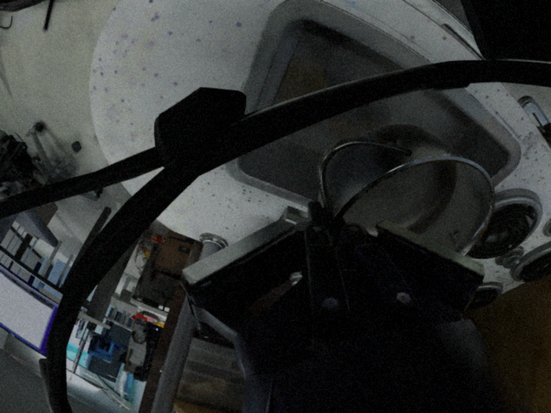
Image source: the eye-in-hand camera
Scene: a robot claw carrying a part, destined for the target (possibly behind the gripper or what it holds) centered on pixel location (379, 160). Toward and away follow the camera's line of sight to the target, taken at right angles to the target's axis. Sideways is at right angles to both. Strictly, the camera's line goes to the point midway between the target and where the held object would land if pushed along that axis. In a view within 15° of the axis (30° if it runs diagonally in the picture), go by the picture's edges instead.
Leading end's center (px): x=386, y=186
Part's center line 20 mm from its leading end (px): x=395, y=202
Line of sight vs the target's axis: 40°
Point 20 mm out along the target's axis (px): x=382, y=176
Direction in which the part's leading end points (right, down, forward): [-0.01, -0.65, 0.76]
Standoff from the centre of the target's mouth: 24.4 mm
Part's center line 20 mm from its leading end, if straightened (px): x=389, y=205
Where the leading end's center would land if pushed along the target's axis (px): x=383, y=166

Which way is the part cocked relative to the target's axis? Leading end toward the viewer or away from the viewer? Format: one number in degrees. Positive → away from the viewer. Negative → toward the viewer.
5

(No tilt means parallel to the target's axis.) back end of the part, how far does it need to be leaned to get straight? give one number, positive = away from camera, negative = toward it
+5°

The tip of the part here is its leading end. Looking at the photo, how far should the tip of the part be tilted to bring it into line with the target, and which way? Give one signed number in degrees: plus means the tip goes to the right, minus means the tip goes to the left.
15°

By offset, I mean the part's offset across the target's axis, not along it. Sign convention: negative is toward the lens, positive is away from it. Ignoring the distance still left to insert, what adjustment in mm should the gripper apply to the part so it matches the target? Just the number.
-7.8

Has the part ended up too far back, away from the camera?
Yes
